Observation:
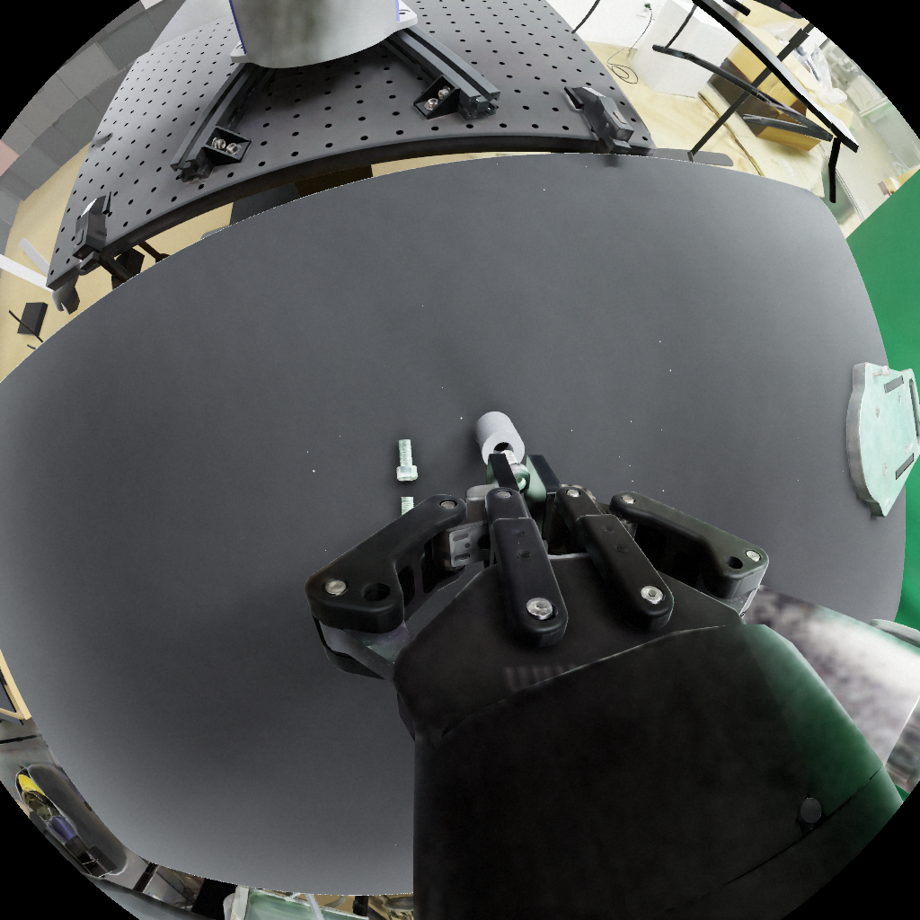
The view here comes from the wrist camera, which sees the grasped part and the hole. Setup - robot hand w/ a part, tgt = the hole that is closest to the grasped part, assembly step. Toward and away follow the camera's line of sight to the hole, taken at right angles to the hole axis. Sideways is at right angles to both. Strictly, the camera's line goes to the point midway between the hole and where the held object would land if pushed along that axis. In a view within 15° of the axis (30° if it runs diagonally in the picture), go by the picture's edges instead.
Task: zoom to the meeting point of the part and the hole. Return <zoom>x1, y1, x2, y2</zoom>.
<zoom>470, 410, 570, 510</zoom>
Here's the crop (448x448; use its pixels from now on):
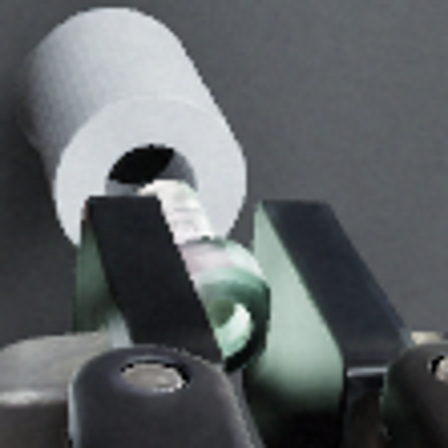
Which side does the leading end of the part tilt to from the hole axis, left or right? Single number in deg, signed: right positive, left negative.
-1.3
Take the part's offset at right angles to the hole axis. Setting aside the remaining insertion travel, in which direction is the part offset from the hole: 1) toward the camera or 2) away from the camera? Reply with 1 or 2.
1
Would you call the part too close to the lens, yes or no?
Yes
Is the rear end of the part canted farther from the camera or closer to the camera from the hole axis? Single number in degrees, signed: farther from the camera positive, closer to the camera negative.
6.3
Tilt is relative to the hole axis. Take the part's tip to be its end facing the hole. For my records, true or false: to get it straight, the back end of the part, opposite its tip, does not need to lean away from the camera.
True
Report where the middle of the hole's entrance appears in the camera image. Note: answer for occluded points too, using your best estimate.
(150, 188)
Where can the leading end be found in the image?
(163, 211)
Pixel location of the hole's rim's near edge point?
(134, 148)
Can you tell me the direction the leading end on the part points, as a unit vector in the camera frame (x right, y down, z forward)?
[-0.11, -0.47, 0.88]
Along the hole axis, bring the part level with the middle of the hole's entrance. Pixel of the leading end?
(145, 168)
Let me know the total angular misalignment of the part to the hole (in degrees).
6.4 deg
